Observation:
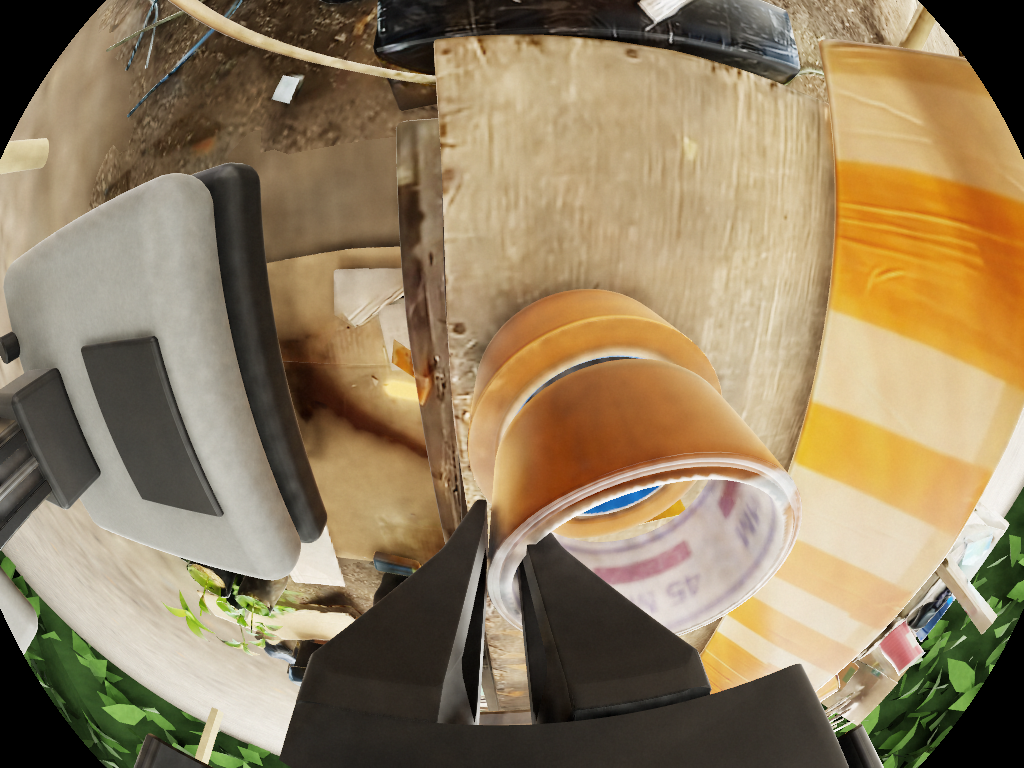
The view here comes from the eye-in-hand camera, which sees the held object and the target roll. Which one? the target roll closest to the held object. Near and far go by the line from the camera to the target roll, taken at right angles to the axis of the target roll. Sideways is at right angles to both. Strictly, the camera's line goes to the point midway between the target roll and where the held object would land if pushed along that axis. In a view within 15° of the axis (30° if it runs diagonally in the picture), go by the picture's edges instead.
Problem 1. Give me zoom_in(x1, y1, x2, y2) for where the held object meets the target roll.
zoom_in(310, 160, 820, 670)
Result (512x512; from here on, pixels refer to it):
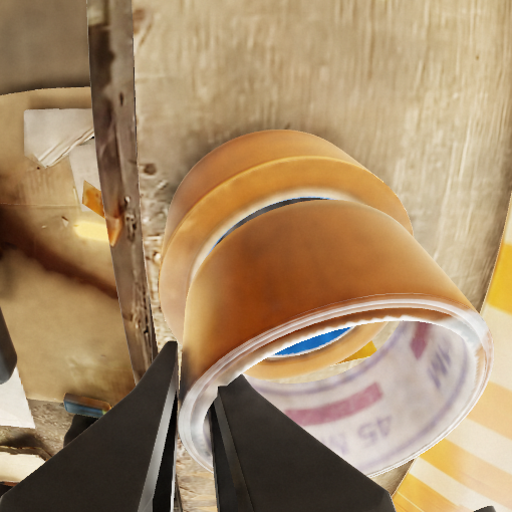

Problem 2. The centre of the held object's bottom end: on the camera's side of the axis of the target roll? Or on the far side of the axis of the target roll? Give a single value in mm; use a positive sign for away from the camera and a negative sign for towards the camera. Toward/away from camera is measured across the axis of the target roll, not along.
-1.1

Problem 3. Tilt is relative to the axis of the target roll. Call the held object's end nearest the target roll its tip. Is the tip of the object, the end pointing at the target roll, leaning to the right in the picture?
Yes

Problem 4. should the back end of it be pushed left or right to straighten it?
right

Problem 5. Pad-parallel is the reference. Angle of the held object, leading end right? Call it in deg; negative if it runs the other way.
4
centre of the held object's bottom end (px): (310, 315)
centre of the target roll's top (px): (295, 289)
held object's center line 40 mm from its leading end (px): (334, 407)
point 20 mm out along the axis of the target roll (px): (309, 321)
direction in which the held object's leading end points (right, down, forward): [0.04, -0.47, 0.88]
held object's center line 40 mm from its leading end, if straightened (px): (346, 403)
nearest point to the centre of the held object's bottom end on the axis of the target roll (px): (308, 318)
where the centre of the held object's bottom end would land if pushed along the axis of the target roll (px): (298, 286)
